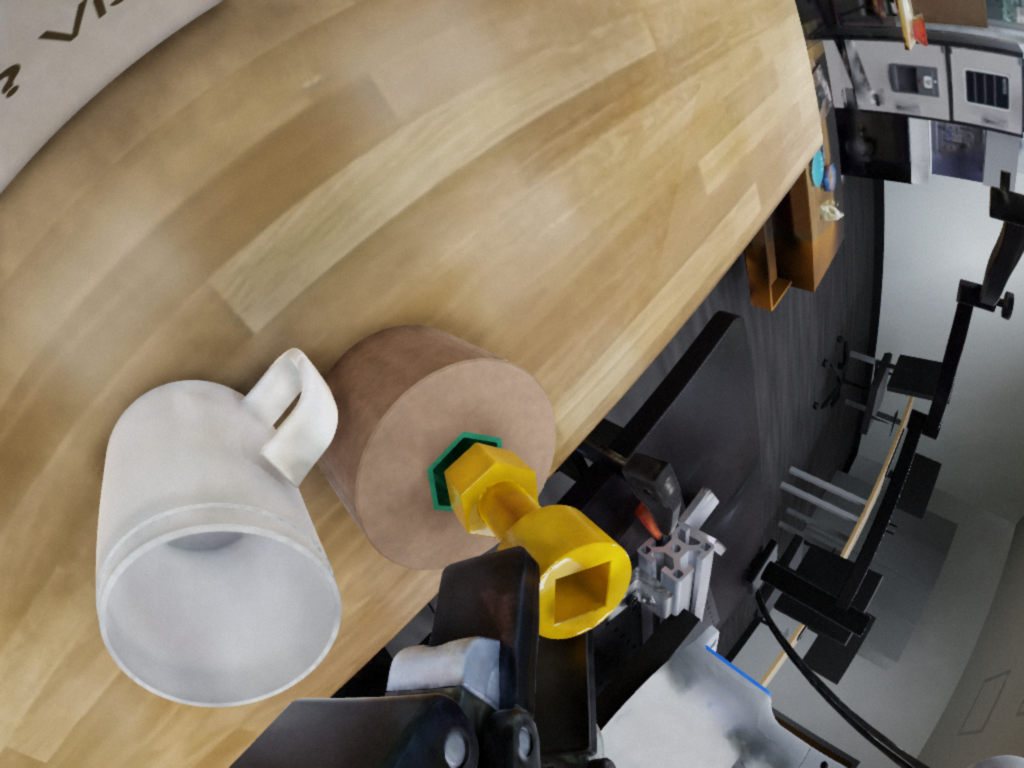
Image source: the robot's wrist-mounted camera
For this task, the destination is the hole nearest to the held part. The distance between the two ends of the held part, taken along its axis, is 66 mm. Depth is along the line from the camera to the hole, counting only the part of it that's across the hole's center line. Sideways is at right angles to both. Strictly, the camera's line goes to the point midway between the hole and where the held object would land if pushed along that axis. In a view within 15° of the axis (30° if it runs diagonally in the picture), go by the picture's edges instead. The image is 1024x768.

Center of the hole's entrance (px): [467, 474]
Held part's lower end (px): [481, 479]
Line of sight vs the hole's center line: 44 degrees
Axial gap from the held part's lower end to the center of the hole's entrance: 6.7 mm
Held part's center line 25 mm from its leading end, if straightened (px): [527, 515]
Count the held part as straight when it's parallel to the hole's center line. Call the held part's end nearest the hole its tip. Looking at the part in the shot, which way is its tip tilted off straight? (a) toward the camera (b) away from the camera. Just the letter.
b
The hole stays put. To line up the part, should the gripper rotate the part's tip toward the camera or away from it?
Rotate the tip 14° toward the camera.
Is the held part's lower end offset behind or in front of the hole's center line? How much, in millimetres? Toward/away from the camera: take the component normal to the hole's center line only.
0.2 mm behind
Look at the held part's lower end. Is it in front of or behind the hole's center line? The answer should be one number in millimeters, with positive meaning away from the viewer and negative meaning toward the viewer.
0.2
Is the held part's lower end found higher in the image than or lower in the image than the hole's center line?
Higher
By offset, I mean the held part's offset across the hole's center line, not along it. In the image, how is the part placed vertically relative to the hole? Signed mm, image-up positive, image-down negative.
+1.5 mm
